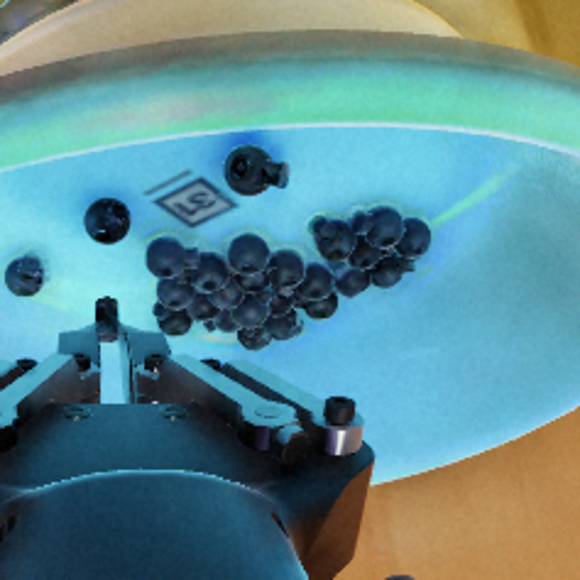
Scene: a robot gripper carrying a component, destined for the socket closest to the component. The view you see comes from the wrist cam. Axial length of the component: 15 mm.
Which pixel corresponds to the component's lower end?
[106, 297]
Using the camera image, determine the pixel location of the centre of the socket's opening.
[107, 236]
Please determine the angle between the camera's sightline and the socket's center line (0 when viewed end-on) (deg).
58
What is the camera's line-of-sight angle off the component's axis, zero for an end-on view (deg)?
63
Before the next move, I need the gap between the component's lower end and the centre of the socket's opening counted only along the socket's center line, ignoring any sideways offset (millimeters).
26
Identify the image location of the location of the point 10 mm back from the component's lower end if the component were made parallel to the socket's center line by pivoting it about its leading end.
[106, 323]
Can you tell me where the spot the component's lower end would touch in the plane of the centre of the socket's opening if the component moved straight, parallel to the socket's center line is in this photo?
[106, 234]
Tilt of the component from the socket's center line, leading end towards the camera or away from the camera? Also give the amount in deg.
1 degree towards
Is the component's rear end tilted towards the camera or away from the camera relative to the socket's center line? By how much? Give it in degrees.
1 degree away
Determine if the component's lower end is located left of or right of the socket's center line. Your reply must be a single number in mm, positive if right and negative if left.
0
